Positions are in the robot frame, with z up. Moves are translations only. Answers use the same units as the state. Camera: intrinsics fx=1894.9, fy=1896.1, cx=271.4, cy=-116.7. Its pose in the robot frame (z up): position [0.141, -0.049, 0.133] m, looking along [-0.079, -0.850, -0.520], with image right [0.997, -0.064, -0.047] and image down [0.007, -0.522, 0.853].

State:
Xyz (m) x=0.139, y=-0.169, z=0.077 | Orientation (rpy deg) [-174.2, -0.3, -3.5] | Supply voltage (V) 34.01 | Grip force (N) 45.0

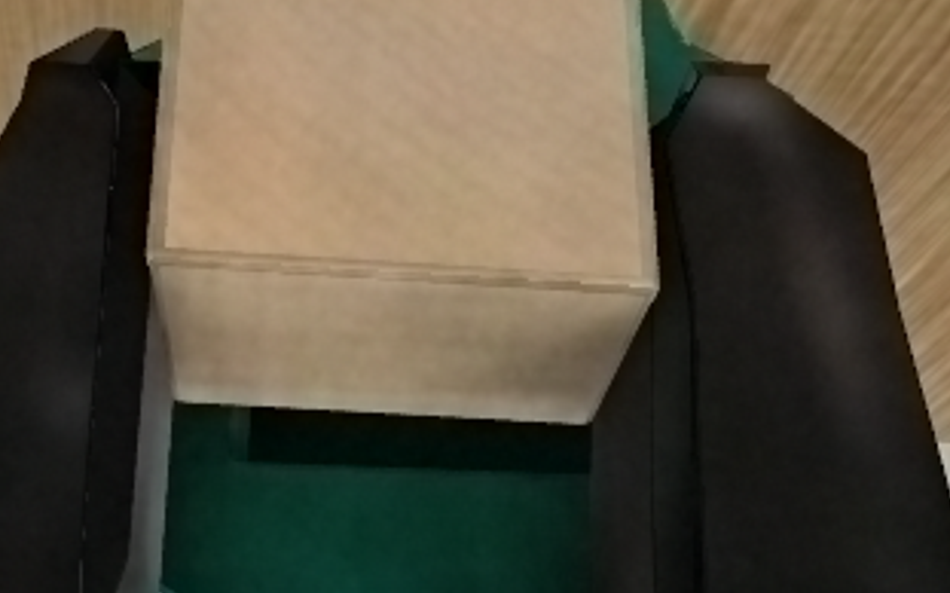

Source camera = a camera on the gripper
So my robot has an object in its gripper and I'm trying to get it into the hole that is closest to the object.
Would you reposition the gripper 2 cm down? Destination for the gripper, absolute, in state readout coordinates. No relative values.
x=0.139, y=-0.169, z=0.057
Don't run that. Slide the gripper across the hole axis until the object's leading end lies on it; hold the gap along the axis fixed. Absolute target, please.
x=0.142, y=-0.169, z=0.075
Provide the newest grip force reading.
45.0 N
